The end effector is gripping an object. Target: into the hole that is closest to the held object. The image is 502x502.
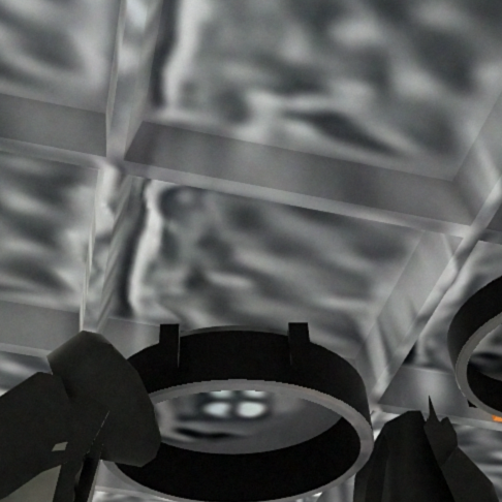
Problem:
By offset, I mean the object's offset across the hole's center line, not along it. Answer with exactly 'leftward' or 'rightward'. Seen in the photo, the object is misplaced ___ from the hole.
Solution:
leftward
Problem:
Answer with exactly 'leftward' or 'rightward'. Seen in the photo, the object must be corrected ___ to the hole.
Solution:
rightward
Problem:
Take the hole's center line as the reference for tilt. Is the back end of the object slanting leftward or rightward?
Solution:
It slants rightward.
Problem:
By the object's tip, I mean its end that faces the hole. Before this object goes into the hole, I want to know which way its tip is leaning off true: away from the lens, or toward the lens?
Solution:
Toward the lens
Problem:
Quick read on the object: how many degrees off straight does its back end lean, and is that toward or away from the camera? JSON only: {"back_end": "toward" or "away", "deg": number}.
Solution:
{"back_end": "away", "deg": 6}
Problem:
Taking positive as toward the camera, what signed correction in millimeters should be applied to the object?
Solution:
-3.1 mm
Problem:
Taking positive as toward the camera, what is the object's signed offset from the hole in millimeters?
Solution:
+3.1 mm
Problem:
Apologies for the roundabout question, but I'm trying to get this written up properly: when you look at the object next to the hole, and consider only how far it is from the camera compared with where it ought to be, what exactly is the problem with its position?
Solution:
It's too close to the camera
